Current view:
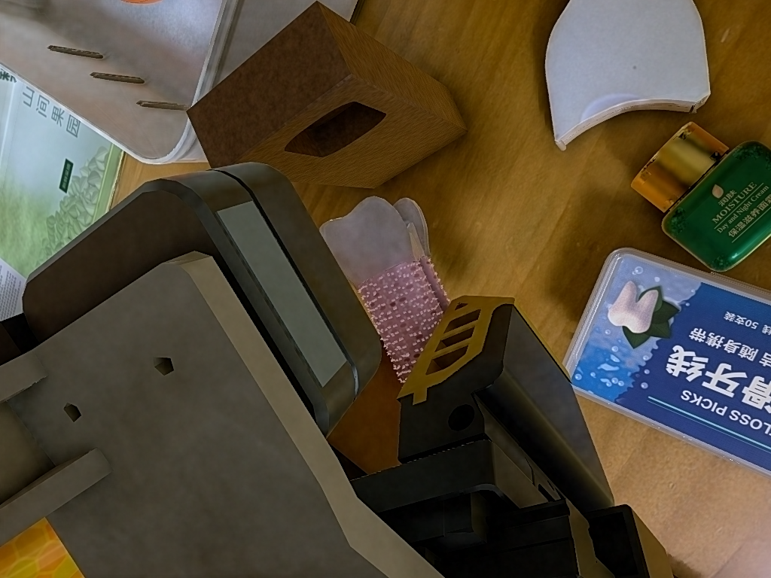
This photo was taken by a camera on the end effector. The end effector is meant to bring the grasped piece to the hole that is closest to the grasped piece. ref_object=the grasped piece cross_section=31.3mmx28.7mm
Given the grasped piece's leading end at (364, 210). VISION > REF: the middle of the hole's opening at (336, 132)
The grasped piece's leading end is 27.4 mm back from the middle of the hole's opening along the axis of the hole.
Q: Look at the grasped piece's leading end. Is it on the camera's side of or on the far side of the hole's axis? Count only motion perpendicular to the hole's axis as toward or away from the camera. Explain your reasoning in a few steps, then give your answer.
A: Leading end at (364, 210), hole at (336, 132)
Gap along the axis ≈ 27.4 mm
Pushed straight in, it lands at (331, 137)
Its miss has a component of 2.2 px away from the camera
Scale that way ≈ 1.09 px/mm
Offset = 2.2 / 1.09 = 2.0 mm
Final answer: Far side
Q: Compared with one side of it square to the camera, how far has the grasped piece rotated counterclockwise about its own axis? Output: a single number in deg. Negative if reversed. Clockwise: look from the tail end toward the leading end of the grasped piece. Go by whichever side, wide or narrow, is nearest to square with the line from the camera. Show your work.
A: Across its leading end, its midline runs from (338, 225) to (392, 193)
Square to the camera, that would run from (333, 224) to (395, 195)
So it's rolled about 23° counterclockwise
Final answer: 23
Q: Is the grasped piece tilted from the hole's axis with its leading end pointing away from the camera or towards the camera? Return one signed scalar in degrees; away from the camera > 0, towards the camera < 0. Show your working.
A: If it were straight, the grasped piece would be seen about 78° from end-on
It's seen about 79° from end-on
Its tail end leans 79 - 78 = 1° away from the camera, so its leading end points towards the camera
Final answer: -1
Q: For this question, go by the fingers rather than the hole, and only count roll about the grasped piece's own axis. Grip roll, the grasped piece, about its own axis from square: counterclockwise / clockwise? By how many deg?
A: Clockwise, 1°
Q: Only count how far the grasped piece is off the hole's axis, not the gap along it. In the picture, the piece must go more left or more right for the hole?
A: More right
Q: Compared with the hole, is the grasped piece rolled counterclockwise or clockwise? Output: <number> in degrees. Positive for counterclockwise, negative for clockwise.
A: -1
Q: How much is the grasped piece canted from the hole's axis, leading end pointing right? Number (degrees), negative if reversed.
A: 0
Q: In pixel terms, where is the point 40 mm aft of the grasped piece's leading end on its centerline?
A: (415, 318)
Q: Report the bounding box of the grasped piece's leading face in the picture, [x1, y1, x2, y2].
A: [314, 192, 409, 226]
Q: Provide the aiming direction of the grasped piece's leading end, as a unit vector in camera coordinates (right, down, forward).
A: [-0.42, -0.91, 0.05]
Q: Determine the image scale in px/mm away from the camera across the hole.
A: 1.1
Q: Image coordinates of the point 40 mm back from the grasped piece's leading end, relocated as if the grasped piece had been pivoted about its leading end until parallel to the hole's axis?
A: (414, 318)
